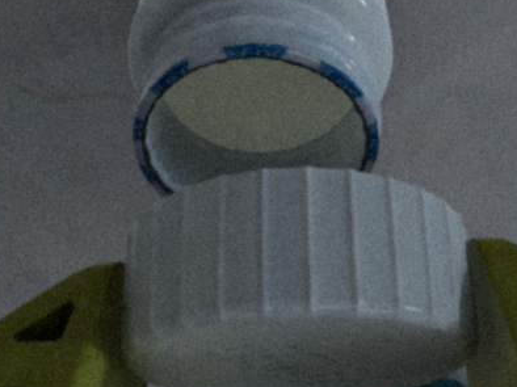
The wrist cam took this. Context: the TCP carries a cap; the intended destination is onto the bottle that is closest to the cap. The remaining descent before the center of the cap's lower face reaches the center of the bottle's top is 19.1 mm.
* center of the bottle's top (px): (254, 150)
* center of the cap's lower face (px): (296, 250)
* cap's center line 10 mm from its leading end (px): (299, 327)
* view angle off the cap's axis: 66.2°
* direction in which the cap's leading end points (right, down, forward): [-0.06, -0.90, 0.42]
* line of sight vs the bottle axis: 42.7°
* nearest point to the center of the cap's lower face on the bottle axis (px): (251, 254)
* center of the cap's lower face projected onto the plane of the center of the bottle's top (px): (294, 146)
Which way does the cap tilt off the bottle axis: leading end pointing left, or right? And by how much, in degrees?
0.9° left
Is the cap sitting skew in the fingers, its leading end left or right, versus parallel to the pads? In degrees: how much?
0.5° right
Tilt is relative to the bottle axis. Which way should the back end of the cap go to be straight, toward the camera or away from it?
Toward the camera, by 15.5°.
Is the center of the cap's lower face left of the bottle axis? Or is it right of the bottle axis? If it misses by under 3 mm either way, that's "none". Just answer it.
right
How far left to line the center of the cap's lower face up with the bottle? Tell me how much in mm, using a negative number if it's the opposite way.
5.7
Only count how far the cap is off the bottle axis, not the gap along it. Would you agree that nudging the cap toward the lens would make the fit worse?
Yes
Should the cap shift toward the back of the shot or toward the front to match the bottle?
Toward the back
